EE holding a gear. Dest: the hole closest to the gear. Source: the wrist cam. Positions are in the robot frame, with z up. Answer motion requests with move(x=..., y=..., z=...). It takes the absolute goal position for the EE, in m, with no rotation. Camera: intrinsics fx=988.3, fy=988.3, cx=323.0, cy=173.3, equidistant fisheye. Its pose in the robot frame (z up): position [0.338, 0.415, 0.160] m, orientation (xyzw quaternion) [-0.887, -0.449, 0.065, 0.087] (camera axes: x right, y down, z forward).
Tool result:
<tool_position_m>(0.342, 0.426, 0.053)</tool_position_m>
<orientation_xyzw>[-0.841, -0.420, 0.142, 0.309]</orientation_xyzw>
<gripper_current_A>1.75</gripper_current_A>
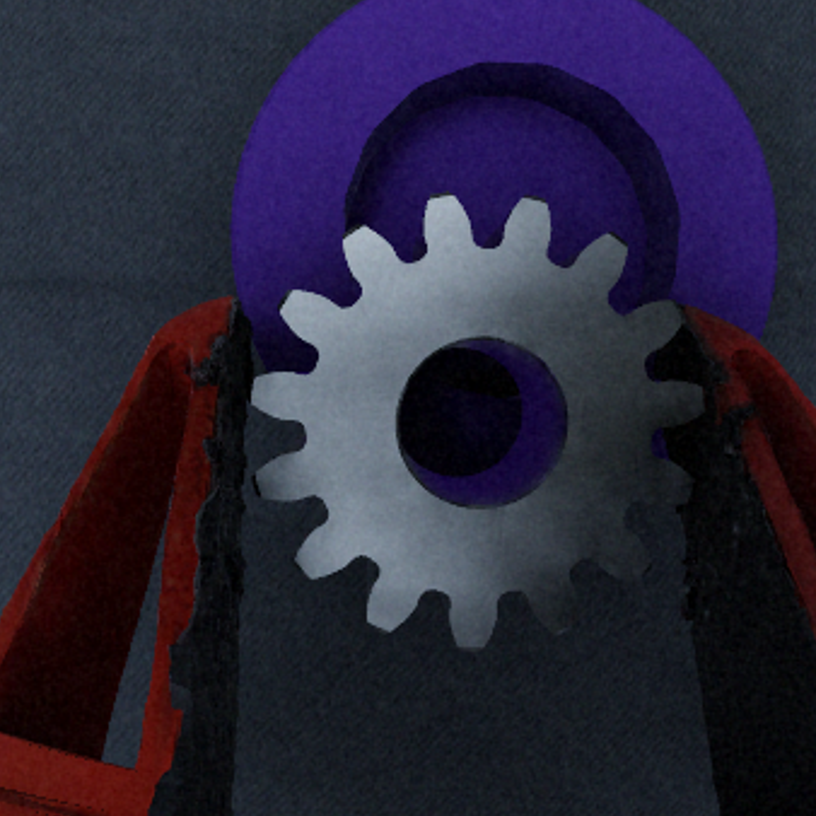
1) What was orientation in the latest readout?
[-0.841, -0.420, 0.142, 0.309]

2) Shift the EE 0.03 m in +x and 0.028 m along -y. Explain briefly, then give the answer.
Now at (0.342, 0.426, 0.053)
Move by (0.030, -0.028, 0.000)
x: 0.342 + 0.030 = 0.372
y: 0.426 - 0.028 = 0.398
z: 0.053 + 0.000 = 0.053
=> move(x=0.372, y=0.398, z=0.053)

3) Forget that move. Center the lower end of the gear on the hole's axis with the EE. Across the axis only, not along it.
move(x=0.329, y=0.446, z=0.053)
